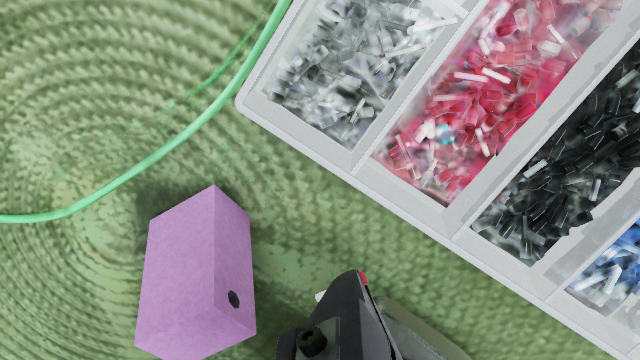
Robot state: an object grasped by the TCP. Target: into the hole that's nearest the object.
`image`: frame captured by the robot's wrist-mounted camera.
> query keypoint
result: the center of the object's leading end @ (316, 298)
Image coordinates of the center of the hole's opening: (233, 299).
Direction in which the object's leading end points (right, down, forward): [-0.85, 0.45, 0.27]
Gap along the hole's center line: 18.9 mm
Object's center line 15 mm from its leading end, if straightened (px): (362, 277)
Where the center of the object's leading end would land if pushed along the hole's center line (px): (262, 323)

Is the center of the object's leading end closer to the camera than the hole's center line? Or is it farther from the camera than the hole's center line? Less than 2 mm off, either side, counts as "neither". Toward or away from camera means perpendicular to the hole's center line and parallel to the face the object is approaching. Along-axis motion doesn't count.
Farther

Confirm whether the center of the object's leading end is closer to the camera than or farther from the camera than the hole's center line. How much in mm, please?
Farther, 9.6 mm

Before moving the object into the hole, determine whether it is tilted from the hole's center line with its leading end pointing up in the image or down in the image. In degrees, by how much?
0°
